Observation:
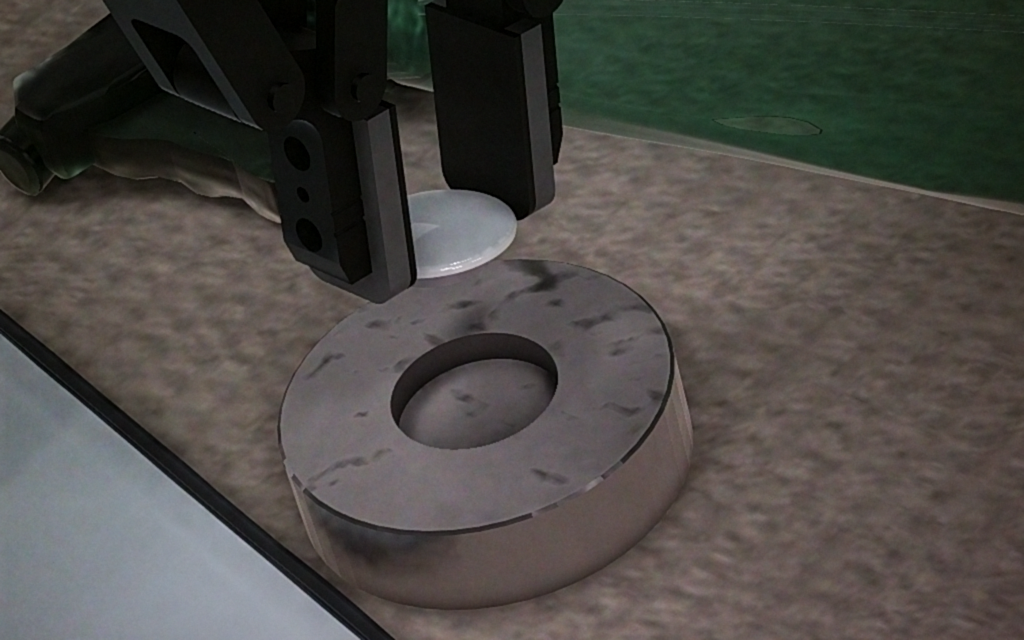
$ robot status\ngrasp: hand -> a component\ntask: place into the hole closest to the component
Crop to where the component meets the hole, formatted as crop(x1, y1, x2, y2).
crop(240, 110, 670, 540)
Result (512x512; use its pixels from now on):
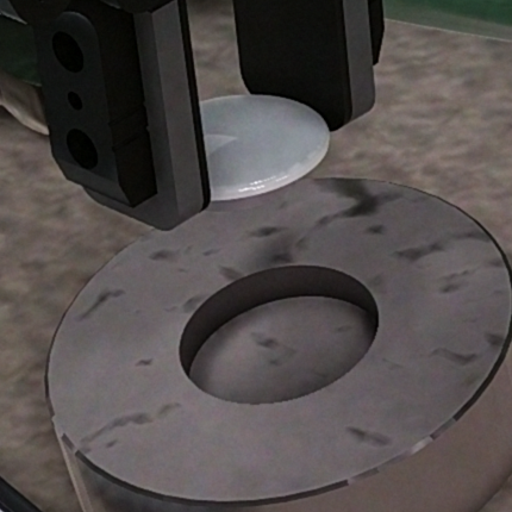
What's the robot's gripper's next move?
Swing the component's top 7 degrees left and 10 degrees to the near side, pivoting on its leading end. Shift the component 15.5 mm to the near side. Then guide it straight in.
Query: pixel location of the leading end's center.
[235, 179]
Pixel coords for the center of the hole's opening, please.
[278, 333]
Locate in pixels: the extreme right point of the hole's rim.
[376, 305]
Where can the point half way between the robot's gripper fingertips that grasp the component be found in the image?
[224, 115]
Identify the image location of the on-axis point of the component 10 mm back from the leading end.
[226, 120]
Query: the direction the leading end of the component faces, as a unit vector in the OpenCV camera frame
[0.12, 0.86, 0.49]
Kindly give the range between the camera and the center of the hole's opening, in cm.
70.2 cm
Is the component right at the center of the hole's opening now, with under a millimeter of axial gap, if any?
No
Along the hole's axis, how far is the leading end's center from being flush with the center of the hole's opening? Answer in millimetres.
18.0 mm
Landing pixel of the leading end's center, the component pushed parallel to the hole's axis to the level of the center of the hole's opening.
[261, 269]
